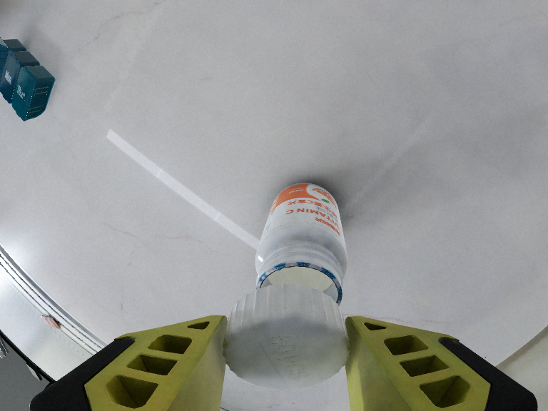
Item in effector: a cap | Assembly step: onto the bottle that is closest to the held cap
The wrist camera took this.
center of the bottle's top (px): (298, 297)
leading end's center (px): (285, 327)
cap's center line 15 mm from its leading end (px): (286, 359)
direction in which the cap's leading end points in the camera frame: [0.02, -0.35, 0.94]
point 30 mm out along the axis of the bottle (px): (292, 359)
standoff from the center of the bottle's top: 16.0 mm
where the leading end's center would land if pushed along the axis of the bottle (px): (289, 297)
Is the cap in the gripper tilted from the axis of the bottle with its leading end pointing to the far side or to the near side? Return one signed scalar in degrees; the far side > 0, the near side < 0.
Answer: +5
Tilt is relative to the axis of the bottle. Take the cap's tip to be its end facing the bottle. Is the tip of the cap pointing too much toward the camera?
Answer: No
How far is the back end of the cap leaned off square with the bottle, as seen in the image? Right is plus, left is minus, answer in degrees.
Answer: 6°
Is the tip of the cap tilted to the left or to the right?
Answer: The tip is tilted to the left.
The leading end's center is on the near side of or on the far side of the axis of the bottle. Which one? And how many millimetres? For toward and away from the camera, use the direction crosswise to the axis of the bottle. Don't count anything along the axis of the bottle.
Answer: far side, 0.8 mm
